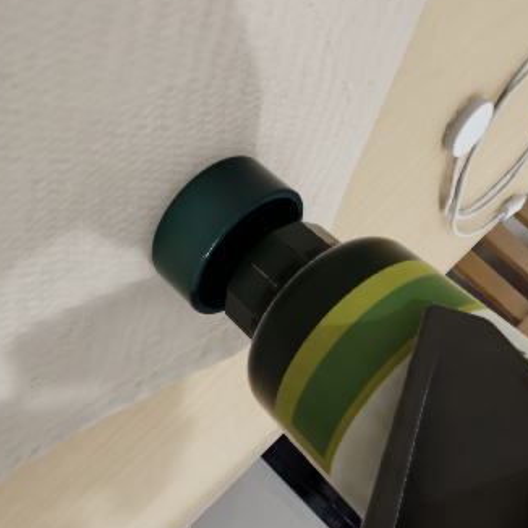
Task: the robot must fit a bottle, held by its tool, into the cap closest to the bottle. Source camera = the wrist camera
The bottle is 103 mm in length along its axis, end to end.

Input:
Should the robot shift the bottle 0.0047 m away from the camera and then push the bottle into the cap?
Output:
No. That move goes the wrong way. Tilt the bottle's rear end 10° away from the camera, pivoting on its leading end. Move the bottle 0.0047 m towards the camera. Then push it straight in.
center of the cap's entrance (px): (250, 254)
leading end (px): (277, 276)
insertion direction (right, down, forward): [-0.69, -0.62, 0.38]
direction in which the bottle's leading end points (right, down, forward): [-0.62, -0.57, 0.54]
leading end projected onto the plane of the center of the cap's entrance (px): (257, 258)
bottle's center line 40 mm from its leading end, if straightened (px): (398, 383)
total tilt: 10°
